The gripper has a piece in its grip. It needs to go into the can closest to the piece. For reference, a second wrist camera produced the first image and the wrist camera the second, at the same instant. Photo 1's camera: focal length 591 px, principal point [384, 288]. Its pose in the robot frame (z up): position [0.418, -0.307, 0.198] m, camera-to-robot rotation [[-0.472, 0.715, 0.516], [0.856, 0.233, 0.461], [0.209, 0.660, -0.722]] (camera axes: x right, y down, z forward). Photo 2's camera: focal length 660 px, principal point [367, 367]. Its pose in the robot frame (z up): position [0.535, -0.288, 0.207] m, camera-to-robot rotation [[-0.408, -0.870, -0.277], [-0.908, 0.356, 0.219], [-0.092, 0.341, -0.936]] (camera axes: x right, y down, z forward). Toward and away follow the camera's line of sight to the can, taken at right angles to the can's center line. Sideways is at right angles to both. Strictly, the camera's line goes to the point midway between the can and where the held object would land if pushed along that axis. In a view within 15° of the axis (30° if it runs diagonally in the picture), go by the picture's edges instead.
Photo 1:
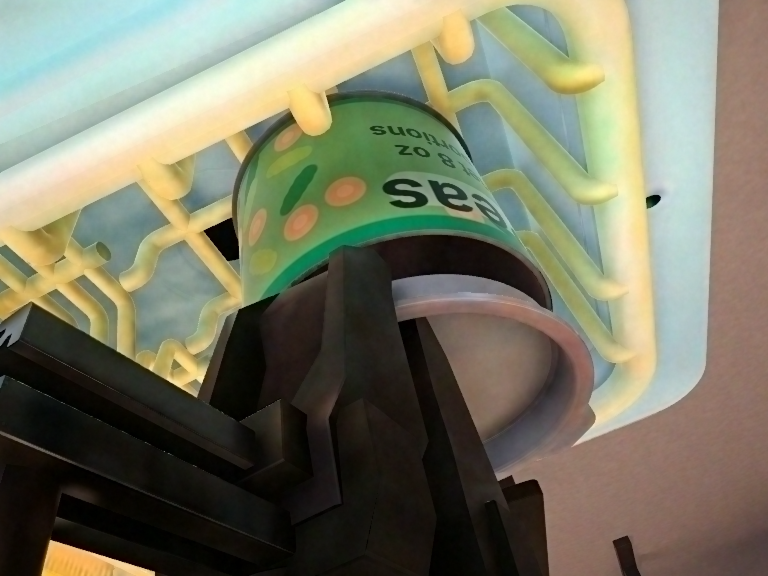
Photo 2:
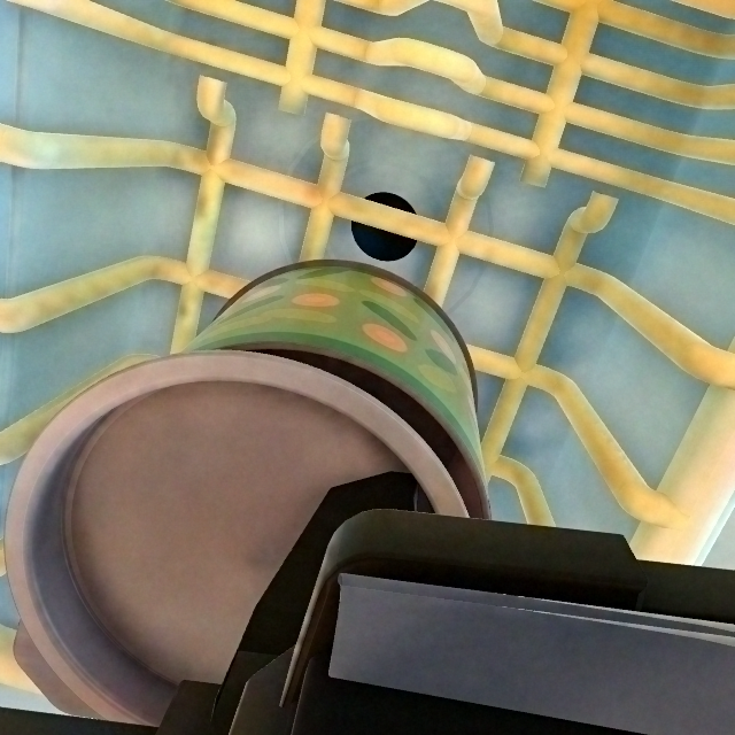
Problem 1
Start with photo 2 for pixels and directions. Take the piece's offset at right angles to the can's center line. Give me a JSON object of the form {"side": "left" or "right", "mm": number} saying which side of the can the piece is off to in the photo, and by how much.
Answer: {"side": "left", "mm": 4}
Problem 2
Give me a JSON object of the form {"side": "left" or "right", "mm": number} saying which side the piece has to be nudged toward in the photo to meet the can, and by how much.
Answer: {"side": "right", "mm": 4}
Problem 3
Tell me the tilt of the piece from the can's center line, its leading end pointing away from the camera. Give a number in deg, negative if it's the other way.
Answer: 4
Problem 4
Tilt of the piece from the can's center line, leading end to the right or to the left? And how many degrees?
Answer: 0°
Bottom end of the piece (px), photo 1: [417, 380]
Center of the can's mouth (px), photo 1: [404, 355]
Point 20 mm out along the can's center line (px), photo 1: [430, 437]
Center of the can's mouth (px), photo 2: [286, 533]
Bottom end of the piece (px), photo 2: [254, 542]
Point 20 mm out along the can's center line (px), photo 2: [254, 622]
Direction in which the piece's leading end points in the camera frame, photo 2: [0.07, -0.29, 0.96]
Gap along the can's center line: 4 mm
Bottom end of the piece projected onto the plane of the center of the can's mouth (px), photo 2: [260, 528]
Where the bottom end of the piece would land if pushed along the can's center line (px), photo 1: [413, 366]
